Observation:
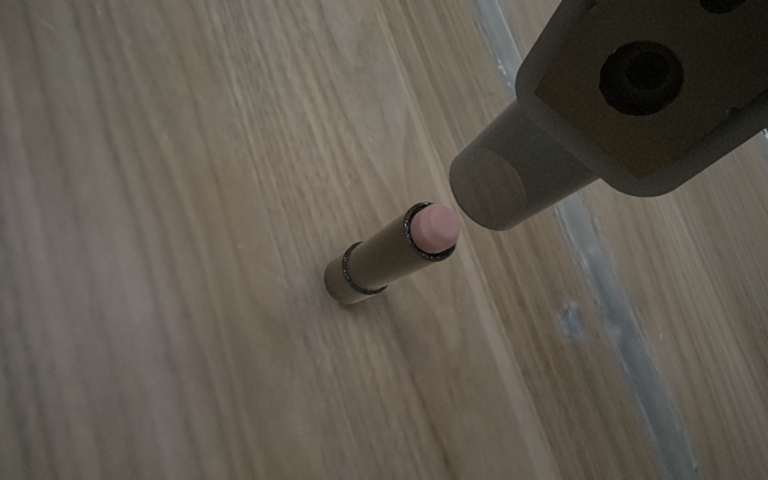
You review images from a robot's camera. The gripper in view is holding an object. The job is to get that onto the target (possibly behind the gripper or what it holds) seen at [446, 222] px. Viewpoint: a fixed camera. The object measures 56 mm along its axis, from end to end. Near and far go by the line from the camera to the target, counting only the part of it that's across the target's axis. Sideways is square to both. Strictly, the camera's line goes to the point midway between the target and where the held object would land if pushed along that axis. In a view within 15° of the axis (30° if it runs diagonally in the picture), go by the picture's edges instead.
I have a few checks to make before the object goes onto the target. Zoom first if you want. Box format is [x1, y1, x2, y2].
[370, 30, 620, 280]
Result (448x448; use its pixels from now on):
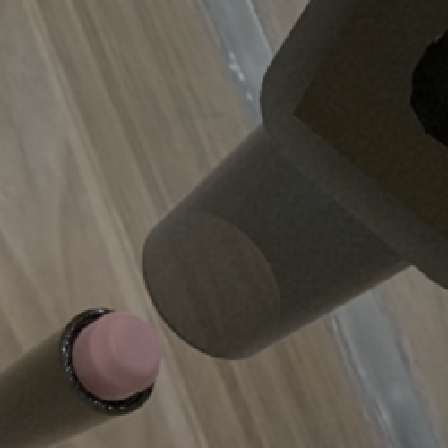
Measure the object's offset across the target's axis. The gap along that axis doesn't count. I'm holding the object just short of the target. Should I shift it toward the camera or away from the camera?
I should shift it away from the camera.
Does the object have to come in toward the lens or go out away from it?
out
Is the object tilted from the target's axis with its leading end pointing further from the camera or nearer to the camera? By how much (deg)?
1 degree further
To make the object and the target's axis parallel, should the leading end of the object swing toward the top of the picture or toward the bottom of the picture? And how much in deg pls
4 degrees up
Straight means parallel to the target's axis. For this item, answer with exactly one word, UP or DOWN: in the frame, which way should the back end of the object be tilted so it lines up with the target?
DOWN
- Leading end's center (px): (214, 282)
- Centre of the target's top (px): (137, 344)
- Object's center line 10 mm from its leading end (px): (273, 238)
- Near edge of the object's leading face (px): (158, 314)
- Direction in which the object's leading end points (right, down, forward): [-0.38, 0.34, 0.86]
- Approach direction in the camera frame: [-0.42, 0.28, 0.86]
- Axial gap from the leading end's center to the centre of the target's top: 19 mm
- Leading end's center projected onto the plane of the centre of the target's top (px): (121, 338)
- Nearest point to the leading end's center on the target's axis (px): (232, 290)
